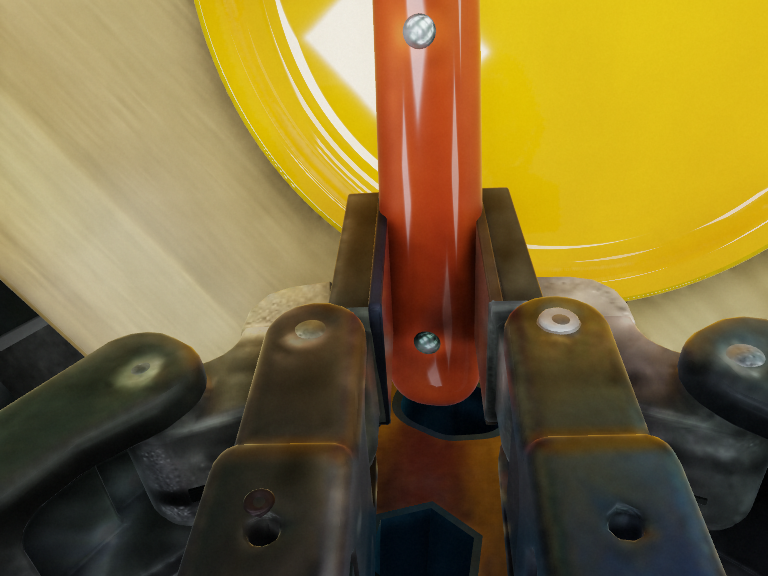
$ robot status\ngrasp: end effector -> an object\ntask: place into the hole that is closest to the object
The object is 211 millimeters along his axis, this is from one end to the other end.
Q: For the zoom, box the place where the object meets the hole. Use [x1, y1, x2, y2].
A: [330, 100, 730, 500]
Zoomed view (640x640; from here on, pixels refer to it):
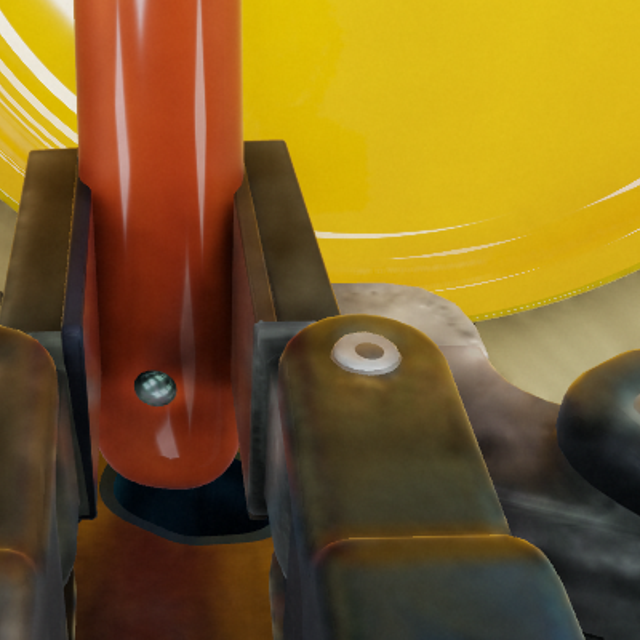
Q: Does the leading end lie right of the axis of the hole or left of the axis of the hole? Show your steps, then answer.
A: Leading end at [169, 477], hole at [196, 489]
Gap along the axis ≈ 1.7 mm
Pushed straight in, it lands at [168, 488]
Its miss has a component of 28.1 px left
Scale that way ≈ 8.33 px/mm
Offset = 28.1 / 8.33 = 3.4 mm
Answer: Left
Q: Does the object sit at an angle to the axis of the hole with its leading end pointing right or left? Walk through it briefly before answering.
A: Leading end at [169, 477]
50 mm back along its center line: [156, 65]
If it were straight, that would be at [195, 66]
The difference has a component of 39.4 px left
At about 10.35 px/mm, that's 39.4 / 10.35 = 3.8 mm
Its tail end leans asin(3.8 / 50) = 4° that way, so its leading end points right
Answer: Right
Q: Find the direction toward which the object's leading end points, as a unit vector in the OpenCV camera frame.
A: [0.06, 0.88, 0.47]
